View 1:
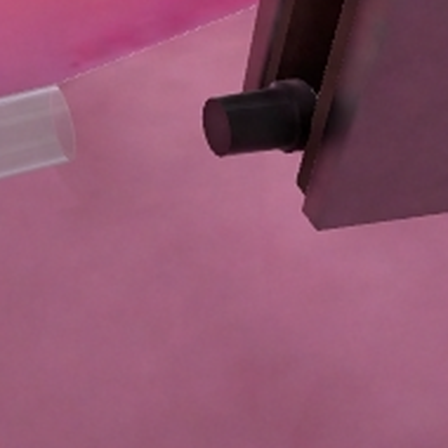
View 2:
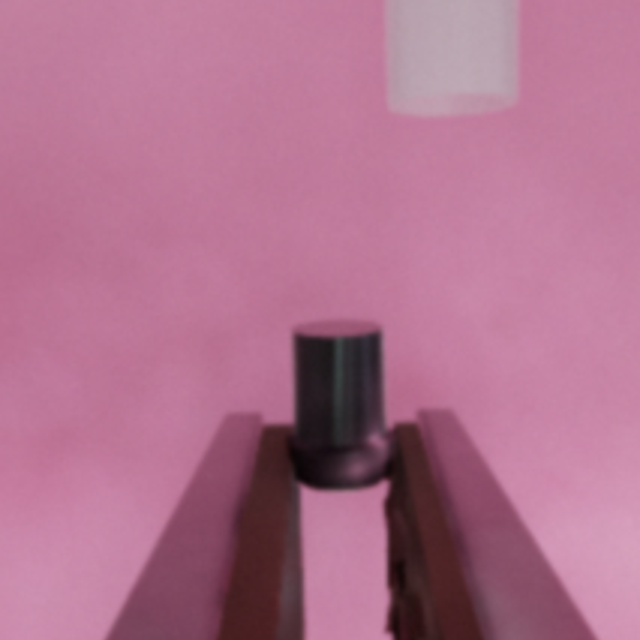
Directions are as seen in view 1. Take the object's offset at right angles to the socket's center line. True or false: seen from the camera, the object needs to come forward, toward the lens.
False

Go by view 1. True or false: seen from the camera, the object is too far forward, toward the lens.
True

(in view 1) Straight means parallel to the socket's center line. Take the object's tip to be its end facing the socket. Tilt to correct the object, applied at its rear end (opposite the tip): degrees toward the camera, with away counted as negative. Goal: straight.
4°

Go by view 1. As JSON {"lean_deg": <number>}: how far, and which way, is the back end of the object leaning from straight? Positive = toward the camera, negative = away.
{"lean_deg": -4}

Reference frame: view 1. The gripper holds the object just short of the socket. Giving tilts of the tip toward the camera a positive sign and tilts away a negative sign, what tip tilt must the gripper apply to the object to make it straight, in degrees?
-4°

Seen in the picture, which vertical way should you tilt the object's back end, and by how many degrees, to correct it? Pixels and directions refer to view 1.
Up, 5°

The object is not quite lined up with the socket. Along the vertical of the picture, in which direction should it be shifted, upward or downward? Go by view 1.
Upward

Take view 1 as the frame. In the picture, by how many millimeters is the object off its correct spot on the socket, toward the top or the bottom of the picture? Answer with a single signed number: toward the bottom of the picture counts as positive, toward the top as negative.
+4.9 mm

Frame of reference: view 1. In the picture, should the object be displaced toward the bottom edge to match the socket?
No
